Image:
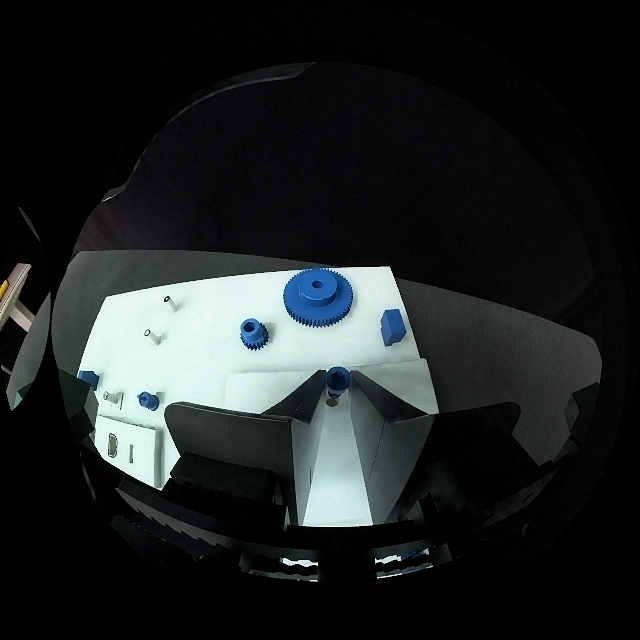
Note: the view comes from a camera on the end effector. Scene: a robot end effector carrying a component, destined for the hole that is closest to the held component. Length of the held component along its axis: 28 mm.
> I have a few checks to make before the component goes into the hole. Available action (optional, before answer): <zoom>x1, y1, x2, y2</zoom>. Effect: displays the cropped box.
<zoom>300, 330, 400, 430</zoom>
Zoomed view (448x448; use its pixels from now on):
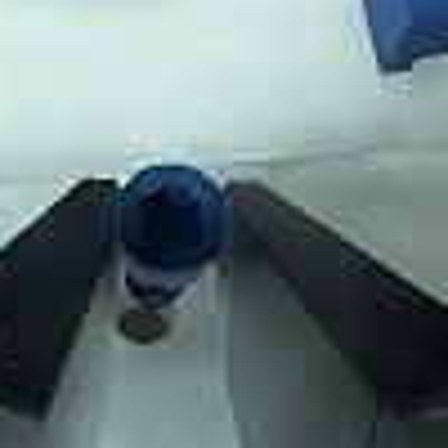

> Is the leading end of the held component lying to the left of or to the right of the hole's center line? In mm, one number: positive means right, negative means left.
1

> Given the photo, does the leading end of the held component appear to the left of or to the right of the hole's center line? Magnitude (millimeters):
right, 1 mm

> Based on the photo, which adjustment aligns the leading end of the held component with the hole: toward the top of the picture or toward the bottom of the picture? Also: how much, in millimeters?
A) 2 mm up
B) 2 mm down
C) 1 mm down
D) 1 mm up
B

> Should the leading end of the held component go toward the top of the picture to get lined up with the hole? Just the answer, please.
no

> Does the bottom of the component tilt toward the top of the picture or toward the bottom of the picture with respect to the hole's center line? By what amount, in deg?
0°
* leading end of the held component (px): (154, 278)
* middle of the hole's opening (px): (144, 314)
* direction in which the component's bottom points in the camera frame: [-0.01, 0.54, 0.84]
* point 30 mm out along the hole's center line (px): (156, 263)

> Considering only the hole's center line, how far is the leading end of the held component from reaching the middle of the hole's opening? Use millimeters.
Unclear from nearly end-on: probably 14 to 30 mm. A side view would settle it.
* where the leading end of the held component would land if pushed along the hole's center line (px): (148, 303)
